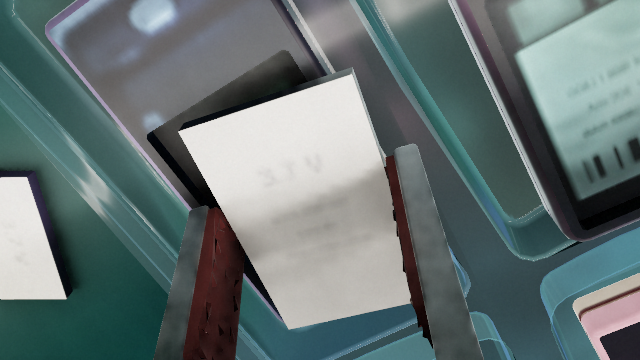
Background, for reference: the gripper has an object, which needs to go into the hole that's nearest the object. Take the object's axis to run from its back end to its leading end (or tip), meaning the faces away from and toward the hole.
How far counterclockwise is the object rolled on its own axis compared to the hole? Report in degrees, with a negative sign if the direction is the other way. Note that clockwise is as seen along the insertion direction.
-12
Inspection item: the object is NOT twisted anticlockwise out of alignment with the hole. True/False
True
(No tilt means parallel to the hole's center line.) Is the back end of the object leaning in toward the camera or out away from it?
away
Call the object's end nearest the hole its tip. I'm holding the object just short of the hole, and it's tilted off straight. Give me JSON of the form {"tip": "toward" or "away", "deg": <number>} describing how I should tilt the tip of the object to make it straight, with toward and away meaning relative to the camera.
{"tip": "away", "deg": 5}
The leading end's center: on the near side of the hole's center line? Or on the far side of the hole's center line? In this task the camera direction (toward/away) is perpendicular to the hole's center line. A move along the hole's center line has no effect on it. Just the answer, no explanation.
near side
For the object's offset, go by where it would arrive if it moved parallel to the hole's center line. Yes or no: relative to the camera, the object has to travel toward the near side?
No
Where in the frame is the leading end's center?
(316, 212)
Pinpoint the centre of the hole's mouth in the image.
(288, 200)
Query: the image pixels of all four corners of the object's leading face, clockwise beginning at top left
(183, 122), (352, 66), (428, 287), (290, 318)
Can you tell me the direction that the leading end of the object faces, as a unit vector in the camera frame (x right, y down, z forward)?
[0.06, -0.52, 0.85]
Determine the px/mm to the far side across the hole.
3.3
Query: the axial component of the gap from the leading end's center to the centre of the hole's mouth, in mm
6.4 mm
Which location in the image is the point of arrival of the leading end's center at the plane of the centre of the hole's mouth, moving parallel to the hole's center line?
(317, 200)
